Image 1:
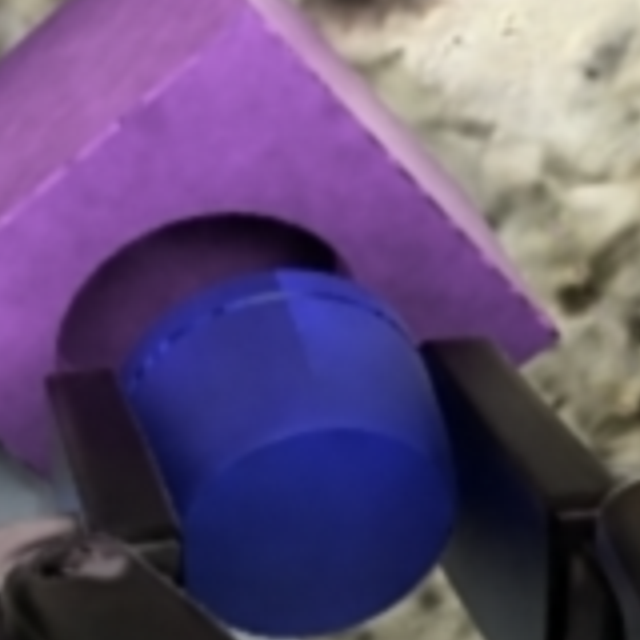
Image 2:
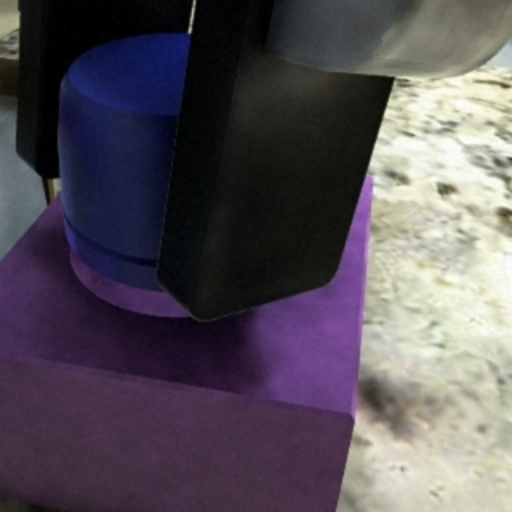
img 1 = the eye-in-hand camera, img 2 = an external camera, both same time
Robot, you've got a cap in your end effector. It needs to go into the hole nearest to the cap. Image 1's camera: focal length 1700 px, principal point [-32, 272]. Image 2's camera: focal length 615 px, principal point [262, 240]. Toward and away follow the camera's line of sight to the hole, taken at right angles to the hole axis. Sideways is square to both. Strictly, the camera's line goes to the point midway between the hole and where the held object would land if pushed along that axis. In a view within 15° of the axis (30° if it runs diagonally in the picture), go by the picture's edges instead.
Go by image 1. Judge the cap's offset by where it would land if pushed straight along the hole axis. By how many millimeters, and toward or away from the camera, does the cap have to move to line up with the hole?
3 mm toward the camera.
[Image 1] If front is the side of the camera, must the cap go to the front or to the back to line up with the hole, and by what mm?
To the front, 3 mm.
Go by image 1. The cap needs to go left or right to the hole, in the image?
Left
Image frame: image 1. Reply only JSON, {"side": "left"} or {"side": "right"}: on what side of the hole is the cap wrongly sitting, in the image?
{"side": "right"}
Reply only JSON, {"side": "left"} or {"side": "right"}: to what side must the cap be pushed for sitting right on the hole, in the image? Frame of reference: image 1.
{"side": "left"}
